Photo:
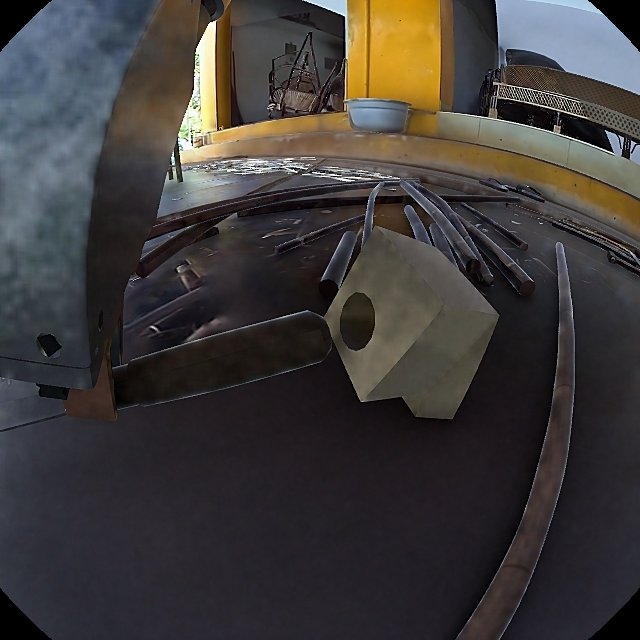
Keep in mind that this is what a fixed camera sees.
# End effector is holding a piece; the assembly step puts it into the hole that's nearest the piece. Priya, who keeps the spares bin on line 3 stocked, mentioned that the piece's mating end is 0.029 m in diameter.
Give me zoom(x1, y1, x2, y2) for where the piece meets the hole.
zoom(140, 170, 430, 460)
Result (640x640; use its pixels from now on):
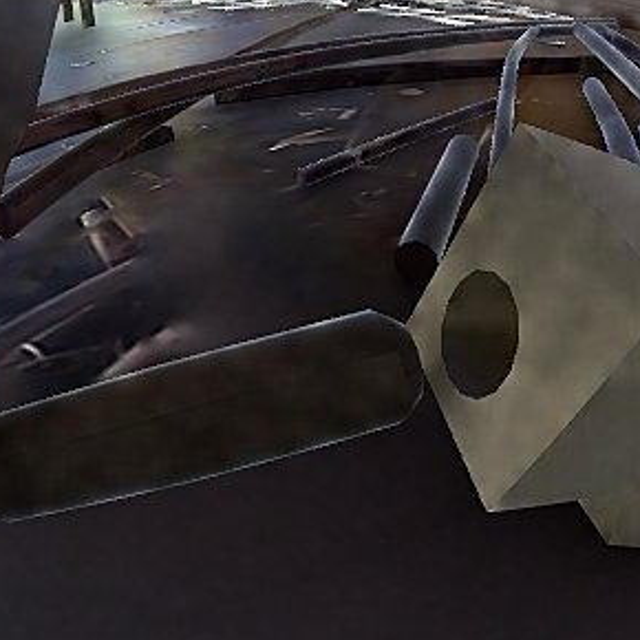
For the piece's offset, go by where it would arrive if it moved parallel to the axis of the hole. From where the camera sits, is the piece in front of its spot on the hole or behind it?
behind
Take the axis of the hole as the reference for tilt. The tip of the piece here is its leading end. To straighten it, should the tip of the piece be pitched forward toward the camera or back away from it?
The tip should be pitched back away from the camera.
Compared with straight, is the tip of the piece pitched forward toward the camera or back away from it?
The tip is pitched forward toward the camera.
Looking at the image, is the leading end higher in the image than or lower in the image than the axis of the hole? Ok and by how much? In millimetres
Lower, 7.7 mm
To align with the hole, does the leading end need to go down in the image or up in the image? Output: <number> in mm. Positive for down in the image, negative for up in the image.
-7.7
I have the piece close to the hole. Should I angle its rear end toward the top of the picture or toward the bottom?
Top
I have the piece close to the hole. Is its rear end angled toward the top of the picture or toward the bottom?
Bottom
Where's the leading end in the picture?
[407, 360]
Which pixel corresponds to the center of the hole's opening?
[477, 334]
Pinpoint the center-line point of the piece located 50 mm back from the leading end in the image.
[208, 414]
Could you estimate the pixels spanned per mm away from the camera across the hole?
2.4
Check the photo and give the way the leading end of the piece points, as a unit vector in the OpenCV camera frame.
[0.92, -0.24, 0.31]
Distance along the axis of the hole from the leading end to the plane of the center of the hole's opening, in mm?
14.4 mm
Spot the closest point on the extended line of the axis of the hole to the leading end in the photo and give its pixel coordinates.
[428, 330]
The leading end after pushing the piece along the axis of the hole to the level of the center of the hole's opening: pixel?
[455, 362]
